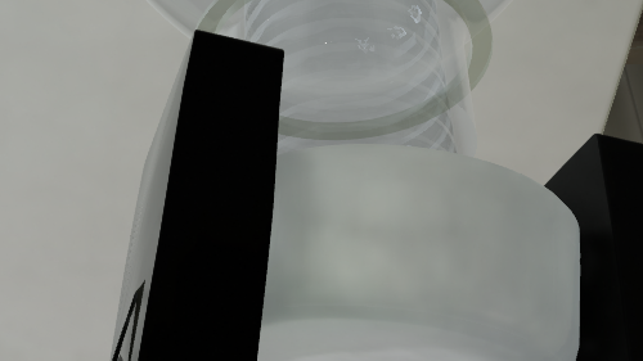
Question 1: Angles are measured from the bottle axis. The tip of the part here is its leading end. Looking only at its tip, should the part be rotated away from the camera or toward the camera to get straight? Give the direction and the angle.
Away from the camera, 7°
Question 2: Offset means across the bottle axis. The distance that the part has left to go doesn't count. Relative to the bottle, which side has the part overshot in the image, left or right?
Right
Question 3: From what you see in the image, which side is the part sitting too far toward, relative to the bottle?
The right
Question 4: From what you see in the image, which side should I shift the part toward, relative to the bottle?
The left
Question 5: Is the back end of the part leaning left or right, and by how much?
Left, 8°
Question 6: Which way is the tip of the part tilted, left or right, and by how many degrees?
Right, 8 degrees
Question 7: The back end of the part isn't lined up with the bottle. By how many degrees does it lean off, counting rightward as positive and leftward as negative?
-8°
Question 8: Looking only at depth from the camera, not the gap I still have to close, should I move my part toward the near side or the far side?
Toward the far side.
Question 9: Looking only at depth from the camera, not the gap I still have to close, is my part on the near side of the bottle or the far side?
It's on the near side.
